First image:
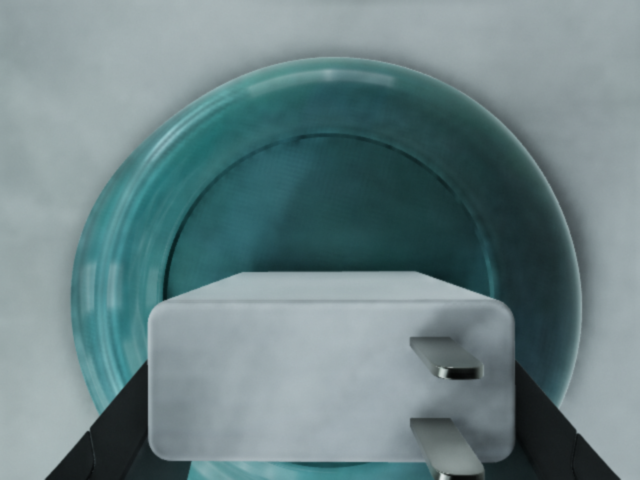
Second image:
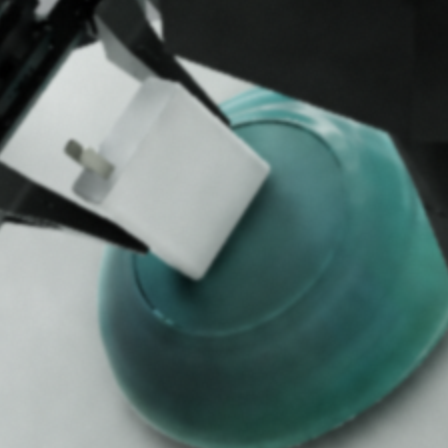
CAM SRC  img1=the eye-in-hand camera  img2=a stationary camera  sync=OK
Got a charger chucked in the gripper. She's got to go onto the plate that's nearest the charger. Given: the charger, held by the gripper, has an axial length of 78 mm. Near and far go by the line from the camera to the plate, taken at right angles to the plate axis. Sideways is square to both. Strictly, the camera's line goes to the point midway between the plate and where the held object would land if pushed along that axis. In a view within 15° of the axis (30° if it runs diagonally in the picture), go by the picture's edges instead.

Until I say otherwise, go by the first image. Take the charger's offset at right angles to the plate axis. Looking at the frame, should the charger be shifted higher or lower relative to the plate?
Higher
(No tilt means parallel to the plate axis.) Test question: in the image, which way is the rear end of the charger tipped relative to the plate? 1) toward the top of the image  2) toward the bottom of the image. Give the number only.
2
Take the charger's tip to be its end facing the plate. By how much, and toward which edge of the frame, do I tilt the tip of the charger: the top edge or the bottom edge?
5° toward the bottom edge
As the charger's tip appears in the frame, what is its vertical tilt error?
Tip tilted up
